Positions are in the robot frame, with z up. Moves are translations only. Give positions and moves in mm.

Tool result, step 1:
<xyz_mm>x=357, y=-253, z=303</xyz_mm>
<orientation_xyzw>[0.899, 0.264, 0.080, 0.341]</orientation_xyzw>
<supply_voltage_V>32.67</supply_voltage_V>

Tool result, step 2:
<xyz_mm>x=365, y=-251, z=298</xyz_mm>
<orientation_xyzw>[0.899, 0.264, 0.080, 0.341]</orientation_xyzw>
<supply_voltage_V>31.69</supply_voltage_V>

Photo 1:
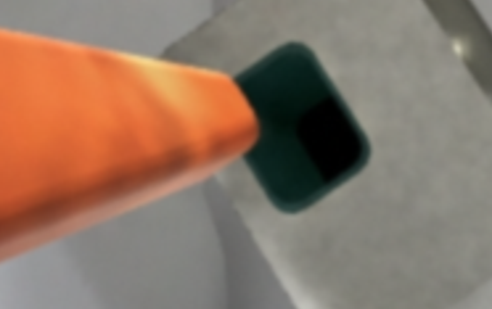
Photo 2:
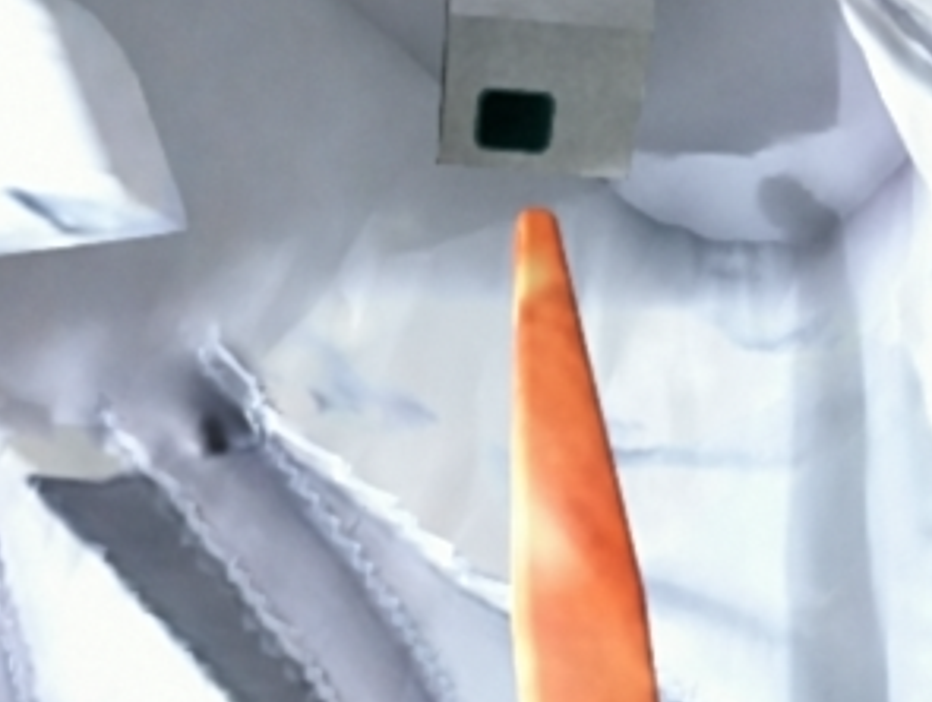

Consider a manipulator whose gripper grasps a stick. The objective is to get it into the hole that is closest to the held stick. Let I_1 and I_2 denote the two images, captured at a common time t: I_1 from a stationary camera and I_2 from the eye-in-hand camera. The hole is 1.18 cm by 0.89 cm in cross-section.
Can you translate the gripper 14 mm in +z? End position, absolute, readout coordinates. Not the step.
x=365, y=-251, z=312

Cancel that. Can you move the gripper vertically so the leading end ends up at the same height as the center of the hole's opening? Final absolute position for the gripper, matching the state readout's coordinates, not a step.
x=365, y=-251, z=266

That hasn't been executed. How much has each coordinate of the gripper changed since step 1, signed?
x=8, y=2, z=-5
